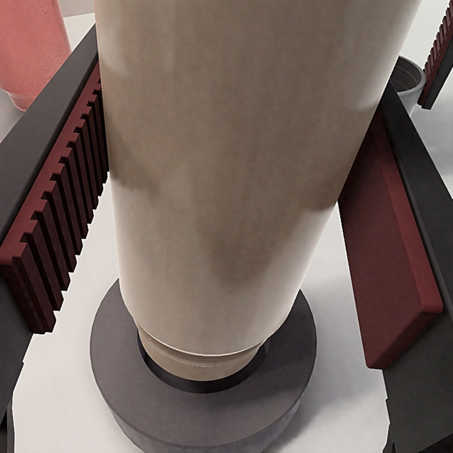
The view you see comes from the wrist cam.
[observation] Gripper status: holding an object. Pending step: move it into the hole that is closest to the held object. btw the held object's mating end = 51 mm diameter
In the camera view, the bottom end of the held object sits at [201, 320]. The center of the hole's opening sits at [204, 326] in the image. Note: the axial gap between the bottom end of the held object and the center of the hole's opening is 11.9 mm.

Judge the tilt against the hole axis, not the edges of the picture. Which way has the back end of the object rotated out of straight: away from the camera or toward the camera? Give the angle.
Away from the camera, 2°
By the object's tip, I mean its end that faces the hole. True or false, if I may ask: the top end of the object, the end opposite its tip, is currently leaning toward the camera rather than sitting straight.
False
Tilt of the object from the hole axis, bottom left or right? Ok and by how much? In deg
Left, 6 deg
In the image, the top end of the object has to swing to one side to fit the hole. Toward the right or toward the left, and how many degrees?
Toward the left, 6°
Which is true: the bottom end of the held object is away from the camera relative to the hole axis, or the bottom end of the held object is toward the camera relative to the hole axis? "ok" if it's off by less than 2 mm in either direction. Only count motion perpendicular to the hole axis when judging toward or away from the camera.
Toward
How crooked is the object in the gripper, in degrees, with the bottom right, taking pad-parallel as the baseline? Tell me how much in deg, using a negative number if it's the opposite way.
0
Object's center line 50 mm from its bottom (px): [216, 229]
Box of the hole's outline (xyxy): [137, 272, 270, 393]
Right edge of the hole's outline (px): [270, 322]
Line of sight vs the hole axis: 29 deg
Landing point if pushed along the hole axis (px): [202, 335]
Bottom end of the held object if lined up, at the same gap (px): [203, 311]
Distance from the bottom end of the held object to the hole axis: 4 mm
